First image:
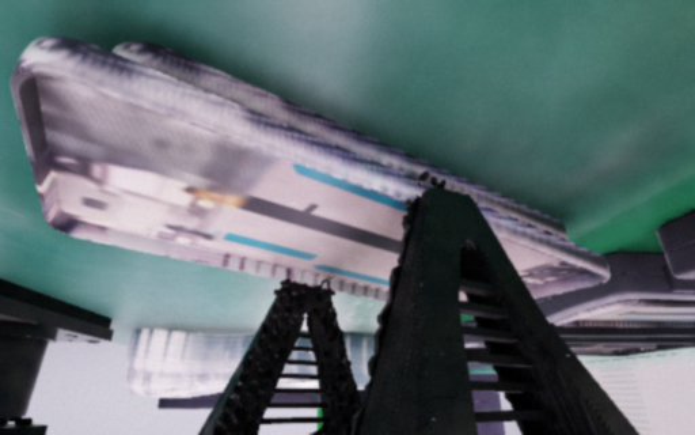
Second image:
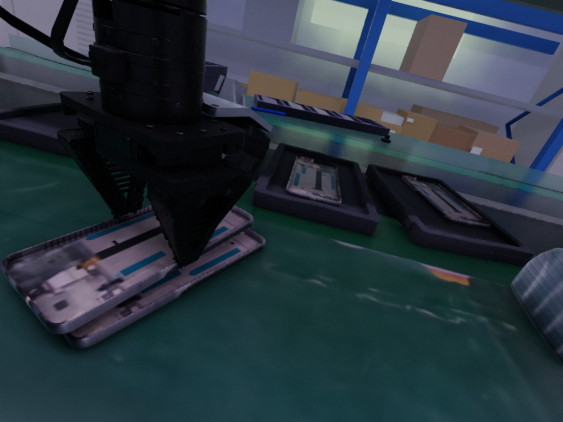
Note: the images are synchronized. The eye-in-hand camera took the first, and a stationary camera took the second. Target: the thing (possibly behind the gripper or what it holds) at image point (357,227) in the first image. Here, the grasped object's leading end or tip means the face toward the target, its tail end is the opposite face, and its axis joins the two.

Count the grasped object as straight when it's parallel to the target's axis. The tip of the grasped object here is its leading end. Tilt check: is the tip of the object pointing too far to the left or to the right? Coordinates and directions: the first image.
right
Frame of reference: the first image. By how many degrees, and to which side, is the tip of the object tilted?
3° to the right
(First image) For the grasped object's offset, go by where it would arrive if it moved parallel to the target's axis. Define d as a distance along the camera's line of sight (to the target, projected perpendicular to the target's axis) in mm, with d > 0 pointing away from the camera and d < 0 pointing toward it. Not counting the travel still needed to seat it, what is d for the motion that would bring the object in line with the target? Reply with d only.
13.0
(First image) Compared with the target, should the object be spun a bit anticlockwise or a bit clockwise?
clockwise
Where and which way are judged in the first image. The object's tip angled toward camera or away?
away
